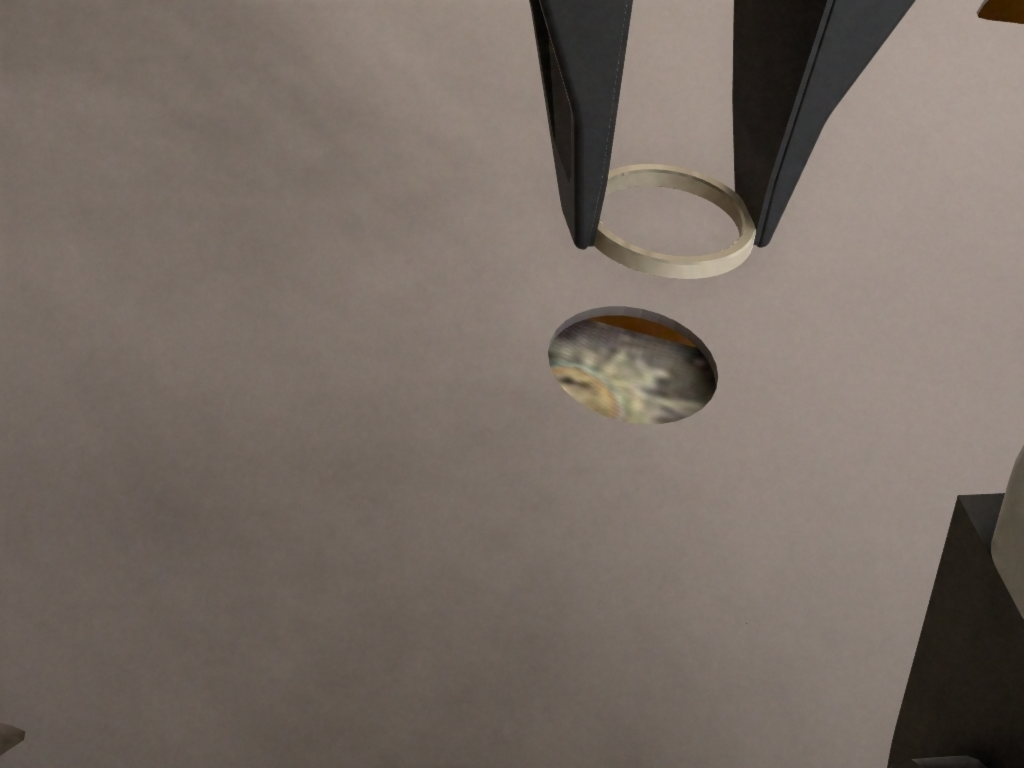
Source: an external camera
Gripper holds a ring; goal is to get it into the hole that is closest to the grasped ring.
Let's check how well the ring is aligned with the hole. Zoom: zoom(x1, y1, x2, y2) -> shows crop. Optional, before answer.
zoom(410, 40, 860, 490)
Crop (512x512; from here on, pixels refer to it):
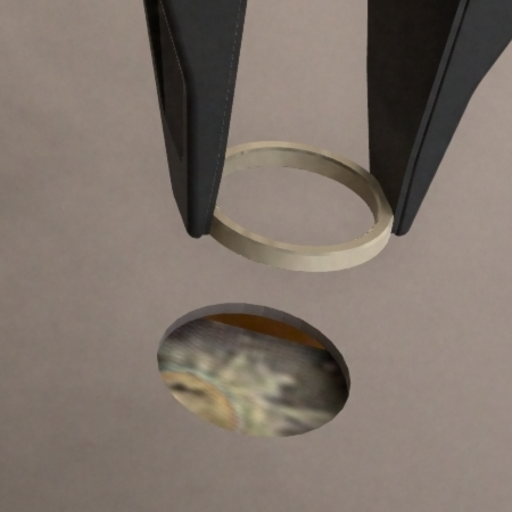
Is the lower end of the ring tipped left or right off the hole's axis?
right
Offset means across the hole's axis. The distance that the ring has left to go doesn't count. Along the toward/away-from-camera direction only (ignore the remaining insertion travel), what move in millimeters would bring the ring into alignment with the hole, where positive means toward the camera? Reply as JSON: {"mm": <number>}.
{"mm": 3}
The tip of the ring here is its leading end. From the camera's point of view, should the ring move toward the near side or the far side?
Toward the near side.
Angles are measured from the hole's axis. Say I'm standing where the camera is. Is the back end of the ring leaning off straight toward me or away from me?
Away
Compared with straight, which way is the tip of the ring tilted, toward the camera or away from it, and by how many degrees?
Toward the camera, 6°
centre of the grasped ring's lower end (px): (291, 214)
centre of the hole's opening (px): (254, 369)
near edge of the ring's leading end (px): (277, 268)
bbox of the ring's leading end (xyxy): [191, 158, 389, 272]
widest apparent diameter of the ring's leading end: 201 px
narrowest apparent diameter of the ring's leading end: 109 px
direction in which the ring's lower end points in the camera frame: [-0.14, 0.80, 0.59]
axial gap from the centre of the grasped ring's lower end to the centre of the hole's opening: 29 mm
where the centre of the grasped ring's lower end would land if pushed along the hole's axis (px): (255, 357)
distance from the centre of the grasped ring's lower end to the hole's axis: 3 mm
